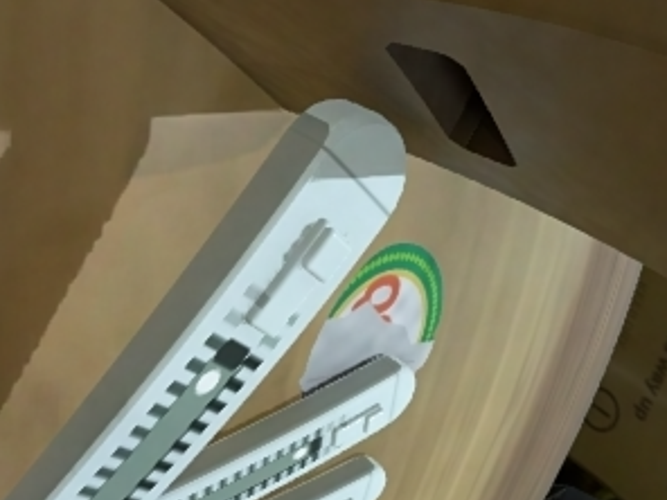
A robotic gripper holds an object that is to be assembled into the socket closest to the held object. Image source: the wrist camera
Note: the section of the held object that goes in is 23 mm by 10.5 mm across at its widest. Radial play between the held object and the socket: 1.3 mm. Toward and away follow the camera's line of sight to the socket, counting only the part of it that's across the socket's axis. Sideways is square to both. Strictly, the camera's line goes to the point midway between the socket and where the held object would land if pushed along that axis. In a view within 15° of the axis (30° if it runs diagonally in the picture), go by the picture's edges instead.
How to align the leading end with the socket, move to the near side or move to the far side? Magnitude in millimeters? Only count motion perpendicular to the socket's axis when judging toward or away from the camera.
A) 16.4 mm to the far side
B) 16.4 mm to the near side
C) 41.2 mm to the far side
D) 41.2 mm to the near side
B

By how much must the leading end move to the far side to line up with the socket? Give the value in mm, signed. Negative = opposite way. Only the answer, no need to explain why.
-16.4

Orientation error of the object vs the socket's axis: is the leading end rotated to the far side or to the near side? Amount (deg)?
4 degrees to the near side

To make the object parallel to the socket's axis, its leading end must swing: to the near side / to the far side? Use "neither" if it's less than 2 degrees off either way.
far side

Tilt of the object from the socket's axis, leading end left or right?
right

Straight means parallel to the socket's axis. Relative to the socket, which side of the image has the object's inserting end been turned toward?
Right

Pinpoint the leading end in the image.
[378, 118]

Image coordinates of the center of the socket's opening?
[455, 107]

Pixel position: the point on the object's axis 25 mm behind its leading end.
[290, 240]

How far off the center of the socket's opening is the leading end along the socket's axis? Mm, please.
2.4 mm

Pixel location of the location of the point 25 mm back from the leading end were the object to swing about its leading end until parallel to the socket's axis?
[300, 247]

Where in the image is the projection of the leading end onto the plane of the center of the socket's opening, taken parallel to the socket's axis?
[385, 106]
